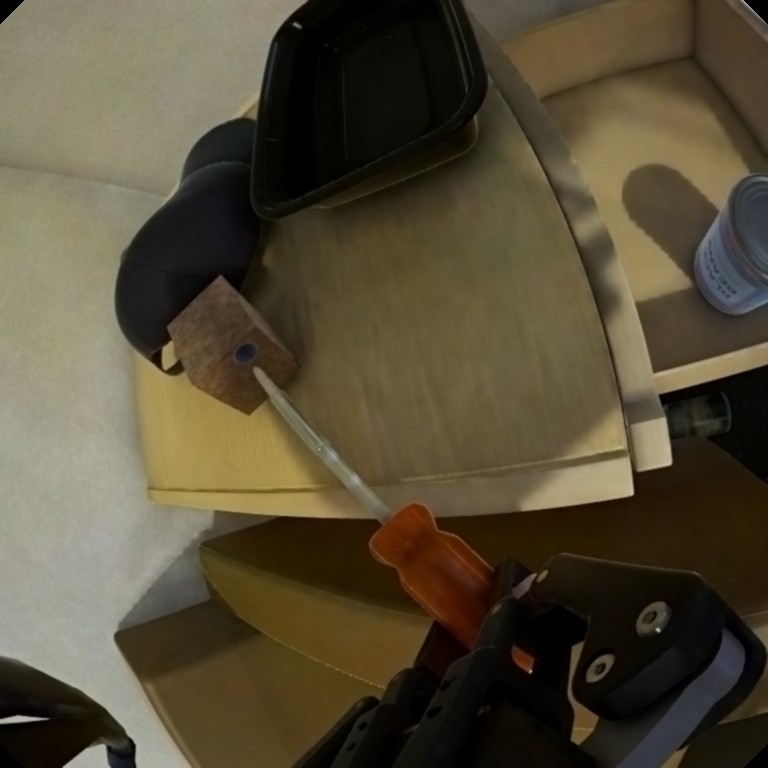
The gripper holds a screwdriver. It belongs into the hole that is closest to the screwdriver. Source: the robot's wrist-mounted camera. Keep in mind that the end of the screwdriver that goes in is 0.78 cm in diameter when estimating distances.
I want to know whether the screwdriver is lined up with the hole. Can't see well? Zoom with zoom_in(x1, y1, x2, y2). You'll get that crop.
zoom_in(200, 300, 330, 430)
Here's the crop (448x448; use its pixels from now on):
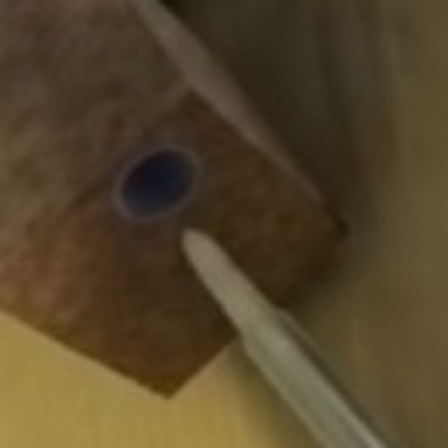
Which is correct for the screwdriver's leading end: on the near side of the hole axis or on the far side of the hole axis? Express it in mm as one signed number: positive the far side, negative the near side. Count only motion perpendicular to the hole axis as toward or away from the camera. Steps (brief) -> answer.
Leading end at (186, 233), hole at (158, 184)
Gap along the axis ≈ 15.9 mm
Pushed straight in, it lands at (143, 166)
Its miss has a component of 22.8 px to the near side
Scale that way ≈ 4.33 px/mm
Offset = 22.8 / 4.33 = 5.3 mm
So: -5.3
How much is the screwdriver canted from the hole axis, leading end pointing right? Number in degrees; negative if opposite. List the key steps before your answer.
Leading end at (186, 233)
30 mm back along its center line: (300, 370)
If it were straight, that would be at (283, 378)
The difference has a component of 18.5 px right
At about 7.43 px/mm, that's 18.5 / 7.43 = 2.5 mm
Its tail end leans asin(2.5 / 30) = 5° that way, so its leading end points left
So: -5
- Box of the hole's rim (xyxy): [120, 150, 196, 217]
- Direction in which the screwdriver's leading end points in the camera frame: [-0.68, -0.63, 0.37]
